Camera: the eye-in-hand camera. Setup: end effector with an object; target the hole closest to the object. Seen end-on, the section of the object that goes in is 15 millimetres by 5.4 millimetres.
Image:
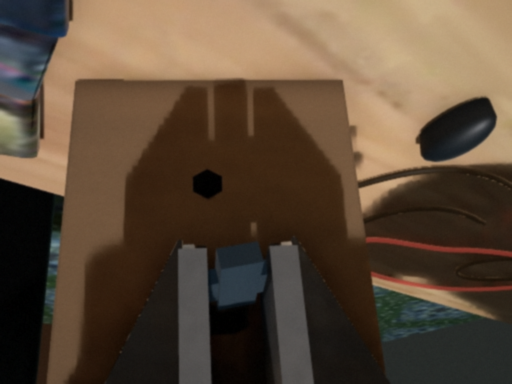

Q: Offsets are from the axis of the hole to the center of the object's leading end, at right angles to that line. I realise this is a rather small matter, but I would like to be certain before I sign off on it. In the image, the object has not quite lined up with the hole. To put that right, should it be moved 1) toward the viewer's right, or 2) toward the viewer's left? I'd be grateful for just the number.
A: 2
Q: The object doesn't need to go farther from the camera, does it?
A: No, it doesn't.
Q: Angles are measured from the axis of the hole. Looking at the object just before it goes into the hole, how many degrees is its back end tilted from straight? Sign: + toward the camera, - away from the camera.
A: -5.5°
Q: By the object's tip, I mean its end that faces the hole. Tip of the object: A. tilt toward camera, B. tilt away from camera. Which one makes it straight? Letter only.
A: B
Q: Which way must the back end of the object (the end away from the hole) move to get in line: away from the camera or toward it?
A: Toward it
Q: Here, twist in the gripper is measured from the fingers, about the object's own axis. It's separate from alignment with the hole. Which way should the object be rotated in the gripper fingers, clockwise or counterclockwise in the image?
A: Clockwise
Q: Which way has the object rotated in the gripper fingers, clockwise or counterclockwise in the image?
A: Counterclockwise
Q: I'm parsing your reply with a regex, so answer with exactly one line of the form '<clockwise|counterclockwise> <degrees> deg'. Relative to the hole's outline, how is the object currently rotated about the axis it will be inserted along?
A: counterclockwise 9.6 deg
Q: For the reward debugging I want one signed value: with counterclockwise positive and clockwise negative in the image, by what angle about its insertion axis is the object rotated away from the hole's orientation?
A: 9.6°
